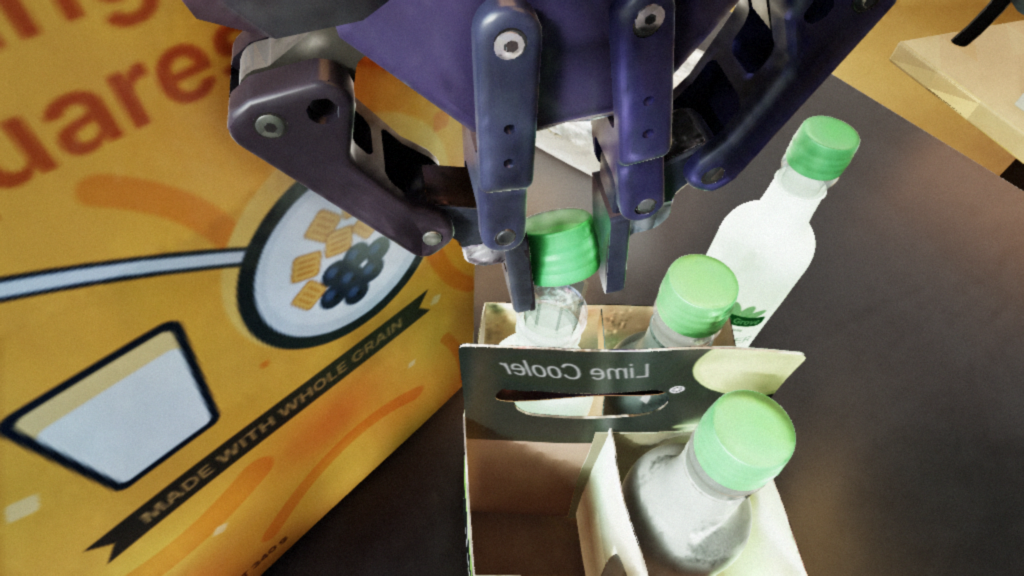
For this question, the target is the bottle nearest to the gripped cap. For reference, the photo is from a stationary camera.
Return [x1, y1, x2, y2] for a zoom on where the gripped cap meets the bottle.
[500, 210, 650, 360]
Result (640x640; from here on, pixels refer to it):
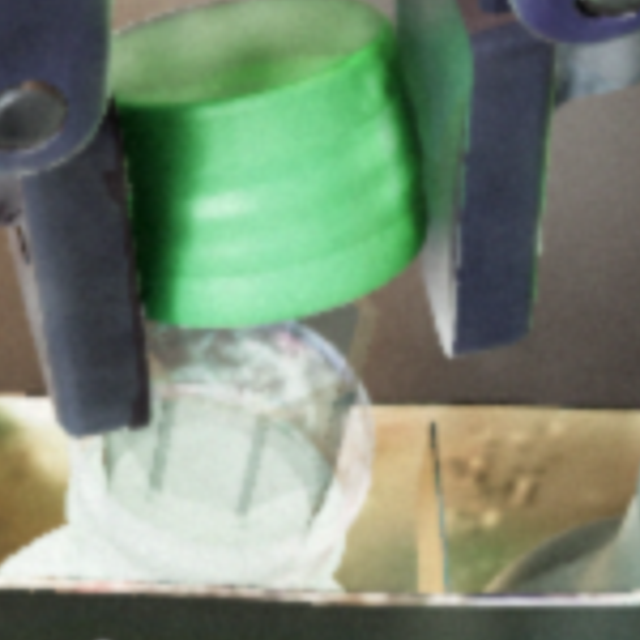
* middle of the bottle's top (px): [245, 317]
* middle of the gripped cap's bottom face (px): [265, 259]
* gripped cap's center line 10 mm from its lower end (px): [244, 137]
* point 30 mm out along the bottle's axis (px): [299, 52]
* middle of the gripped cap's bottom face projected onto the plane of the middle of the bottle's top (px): [253, 318]
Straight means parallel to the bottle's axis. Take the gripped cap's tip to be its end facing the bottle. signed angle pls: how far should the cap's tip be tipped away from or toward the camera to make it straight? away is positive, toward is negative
+26.0°
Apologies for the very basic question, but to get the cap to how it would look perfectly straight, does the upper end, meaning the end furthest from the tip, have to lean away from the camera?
No
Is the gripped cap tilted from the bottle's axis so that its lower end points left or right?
right
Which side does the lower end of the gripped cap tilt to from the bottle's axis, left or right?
right
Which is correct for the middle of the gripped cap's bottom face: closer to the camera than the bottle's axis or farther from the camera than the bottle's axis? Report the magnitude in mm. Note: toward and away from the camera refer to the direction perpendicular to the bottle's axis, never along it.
0.0 mm
